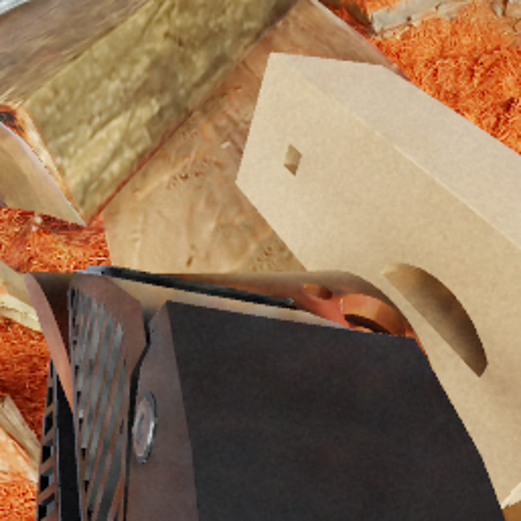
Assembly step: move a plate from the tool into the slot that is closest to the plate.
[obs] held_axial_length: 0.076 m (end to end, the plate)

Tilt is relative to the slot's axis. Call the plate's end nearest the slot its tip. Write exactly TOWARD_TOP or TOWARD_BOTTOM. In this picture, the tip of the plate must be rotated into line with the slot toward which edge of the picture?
TOWARD_TOP
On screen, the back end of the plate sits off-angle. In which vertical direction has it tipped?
Up
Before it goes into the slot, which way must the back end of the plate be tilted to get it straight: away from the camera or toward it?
The back end must be tilted 8.6° away from the camera.
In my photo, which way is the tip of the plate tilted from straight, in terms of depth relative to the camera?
Away from the camera
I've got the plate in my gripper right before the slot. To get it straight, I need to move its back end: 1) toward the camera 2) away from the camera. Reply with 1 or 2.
2
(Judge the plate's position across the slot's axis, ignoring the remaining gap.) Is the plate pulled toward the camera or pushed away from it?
pushed
